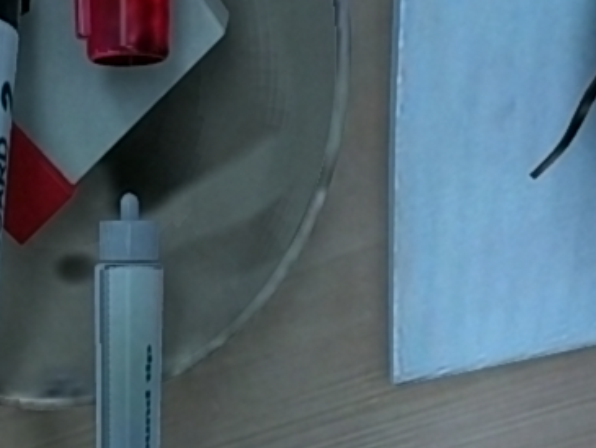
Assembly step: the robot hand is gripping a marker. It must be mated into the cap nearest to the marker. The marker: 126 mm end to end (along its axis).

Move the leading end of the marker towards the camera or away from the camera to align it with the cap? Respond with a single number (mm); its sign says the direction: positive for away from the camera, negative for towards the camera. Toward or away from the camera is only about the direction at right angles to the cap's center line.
2.2
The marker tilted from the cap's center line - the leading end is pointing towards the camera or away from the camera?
Away
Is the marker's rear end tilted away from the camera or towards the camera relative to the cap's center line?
Towards
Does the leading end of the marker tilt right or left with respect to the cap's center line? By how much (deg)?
1° right
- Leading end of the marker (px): (129, 193)
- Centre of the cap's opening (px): (128, 60)
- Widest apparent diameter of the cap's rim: 70 px
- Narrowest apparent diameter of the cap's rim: 11 px
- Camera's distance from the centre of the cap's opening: 14.7 cm
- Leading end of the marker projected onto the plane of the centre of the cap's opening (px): (128, 58)
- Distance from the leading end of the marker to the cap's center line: 2.2 mm
